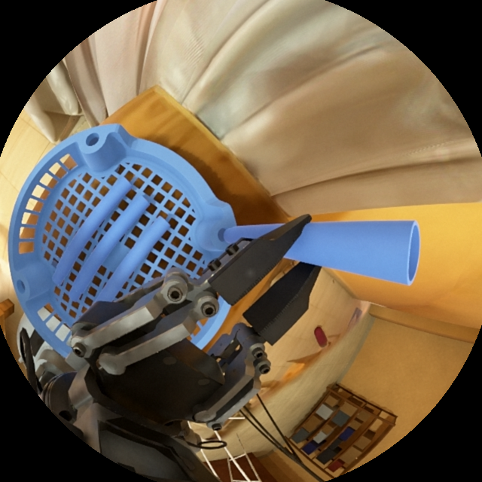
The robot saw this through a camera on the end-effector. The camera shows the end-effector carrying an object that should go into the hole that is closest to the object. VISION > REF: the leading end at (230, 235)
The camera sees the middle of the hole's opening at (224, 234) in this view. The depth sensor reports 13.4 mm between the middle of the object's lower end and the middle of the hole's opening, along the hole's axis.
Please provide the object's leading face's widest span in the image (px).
15 px
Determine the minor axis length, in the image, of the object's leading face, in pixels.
14 px
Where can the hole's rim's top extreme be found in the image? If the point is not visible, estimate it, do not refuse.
(225, 227)
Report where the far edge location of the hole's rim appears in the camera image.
(231, 235)
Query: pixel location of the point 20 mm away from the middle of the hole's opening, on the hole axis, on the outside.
(231, 235)
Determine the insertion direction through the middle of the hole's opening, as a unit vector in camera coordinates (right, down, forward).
[-0.46, -0.05, 0.89]
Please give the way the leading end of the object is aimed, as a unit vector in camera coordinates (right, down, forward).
[-0.37, -0.06, 0.93]
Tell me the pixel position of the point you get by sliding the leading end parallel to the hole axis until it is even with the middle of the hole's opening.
(226, 235)
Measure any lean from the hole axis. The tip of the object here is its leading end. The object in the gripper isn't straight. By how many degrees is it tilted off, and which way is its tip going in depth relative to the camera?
5.5°, tip away from the camera
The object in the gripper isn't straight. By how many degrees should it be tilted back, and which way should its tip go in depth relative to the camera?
5.5°, tip toward the camera
